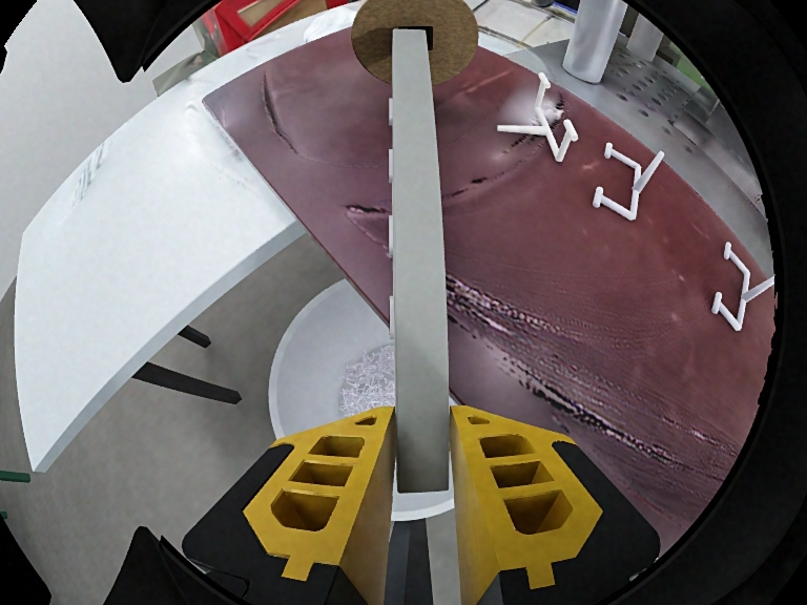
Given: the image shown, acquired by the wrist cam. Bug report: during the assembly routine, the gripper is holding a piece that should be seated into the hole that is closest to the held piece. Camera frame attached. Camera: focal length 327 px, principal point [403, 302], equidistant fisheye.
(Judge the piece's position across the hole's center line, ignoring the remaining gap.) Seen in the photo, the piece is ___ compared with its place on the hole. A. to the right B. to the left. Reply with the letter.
B
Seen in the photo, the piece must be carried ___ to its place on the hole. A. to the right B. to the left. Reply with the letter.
A
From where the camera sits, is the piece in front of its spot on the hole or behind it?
in front
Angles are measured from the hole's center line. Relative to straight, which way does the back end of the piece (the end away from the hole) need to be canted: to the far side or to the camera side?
Camera side
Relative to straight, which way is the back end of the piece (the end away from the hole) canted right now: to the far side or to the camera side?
Far side
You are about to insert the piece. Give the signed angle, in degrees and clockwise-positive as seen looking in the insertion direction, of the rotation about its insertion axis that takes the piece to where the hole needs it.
-5°
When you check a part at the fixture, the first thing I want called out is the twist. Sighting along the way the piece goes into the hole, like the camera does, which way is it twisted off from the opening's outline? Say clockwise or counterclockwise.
clockwise
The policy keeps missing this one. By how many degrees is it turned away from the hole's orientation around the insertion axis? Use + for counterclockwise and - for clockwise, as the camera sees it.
-5°
